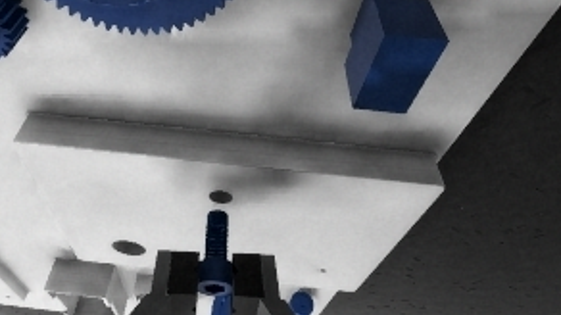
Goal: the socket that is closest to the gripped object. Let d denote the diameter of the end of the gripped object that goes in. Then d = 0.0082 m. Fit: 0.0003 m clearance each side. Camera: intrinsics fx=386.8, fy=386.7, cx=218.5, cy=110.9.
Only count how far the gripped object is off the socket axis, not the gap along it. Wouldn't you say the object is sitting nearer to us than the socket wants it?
No
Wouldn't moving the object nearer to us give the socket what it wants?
Yes
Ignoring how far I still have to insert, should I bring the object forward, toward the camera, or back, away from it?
I should bring it forward.
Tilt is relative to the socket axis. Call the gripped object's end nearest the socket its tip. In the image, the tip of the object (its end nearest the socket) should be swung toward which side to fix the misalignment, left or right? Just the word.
right
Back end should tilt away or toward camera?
away
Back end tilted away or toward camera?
toward
